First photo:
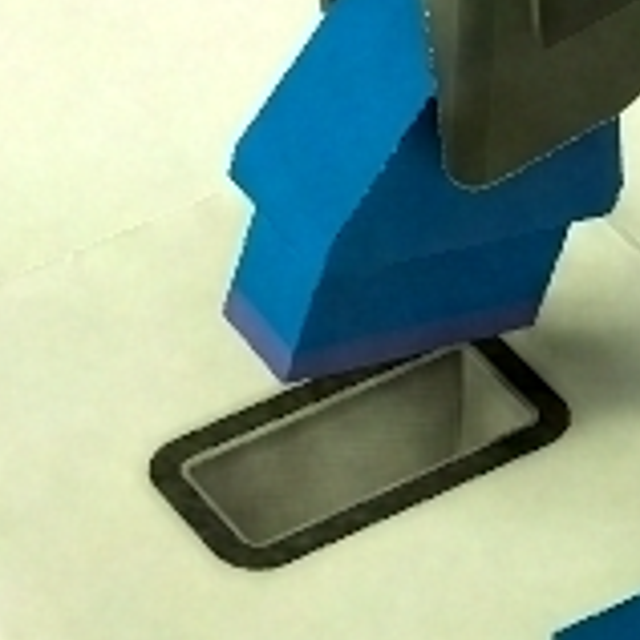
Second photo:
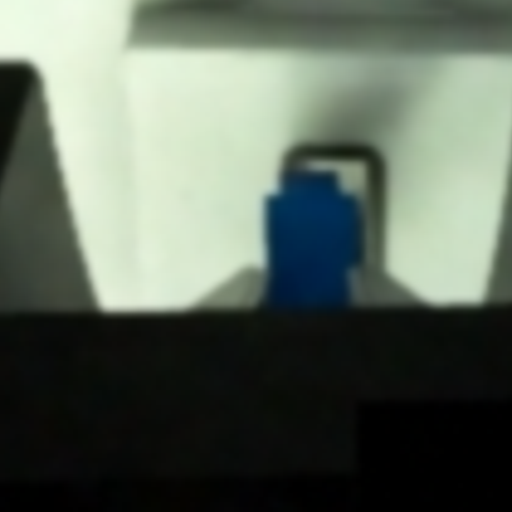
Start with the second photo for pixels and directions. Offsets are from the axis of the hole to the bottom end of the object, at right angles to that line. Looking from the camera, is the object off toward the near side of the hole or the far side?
Near side

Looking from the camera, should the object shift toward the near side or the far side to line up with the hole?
Far side

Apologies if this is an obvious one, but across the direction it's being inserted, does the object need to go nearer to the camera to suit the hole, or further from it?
further

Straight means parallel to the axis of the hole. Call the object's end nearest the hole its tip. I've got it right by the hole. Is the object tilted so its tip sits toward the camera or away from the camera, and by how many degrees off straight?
Tip away from the camera, 14°

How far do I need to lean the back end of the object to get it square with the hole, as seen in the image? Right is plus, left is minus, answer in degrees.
-3°

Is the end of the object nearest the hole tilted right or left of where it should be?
left

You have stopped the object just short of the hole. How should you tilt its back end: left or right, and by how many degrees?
Left, 3°

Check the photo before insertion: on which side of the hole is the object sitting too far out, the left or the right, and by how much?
The left, 2.6 mm

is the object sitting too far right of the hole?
no
